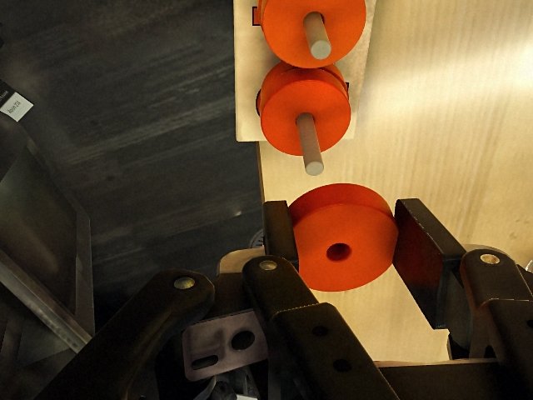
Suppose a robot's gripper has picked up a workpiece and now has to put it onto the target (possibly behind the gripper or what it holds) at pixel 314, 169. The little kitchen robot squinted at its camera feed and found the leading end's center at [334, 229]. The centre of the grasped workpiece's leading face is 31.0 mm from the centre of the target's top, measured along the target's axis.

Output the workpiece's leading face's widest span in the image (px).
116 px

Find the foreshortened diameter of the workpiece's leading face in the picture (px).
85 px

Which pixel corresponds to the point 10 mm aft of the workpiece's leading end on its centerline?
[340, 250]

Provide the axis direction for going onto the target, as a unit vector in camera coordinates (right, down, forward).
[-0.07, -0.67, 0.74]

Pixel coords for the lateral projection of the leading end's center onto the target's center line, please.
[327, 230]

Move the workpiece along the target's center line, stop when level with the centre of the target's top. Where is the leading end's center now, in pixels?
[321, 168]

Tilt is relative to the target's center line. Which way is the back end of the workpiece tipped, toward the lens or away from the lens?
Toward the lens

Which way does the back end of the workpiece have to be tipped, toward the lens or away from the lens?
Away from the lens

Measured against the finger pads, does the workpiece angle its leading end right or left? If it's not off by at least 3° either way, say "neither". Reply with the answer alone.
neither

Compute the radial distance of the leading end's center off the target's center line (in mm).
2.3 mm

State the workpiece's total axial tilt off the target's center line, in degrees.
4.4°
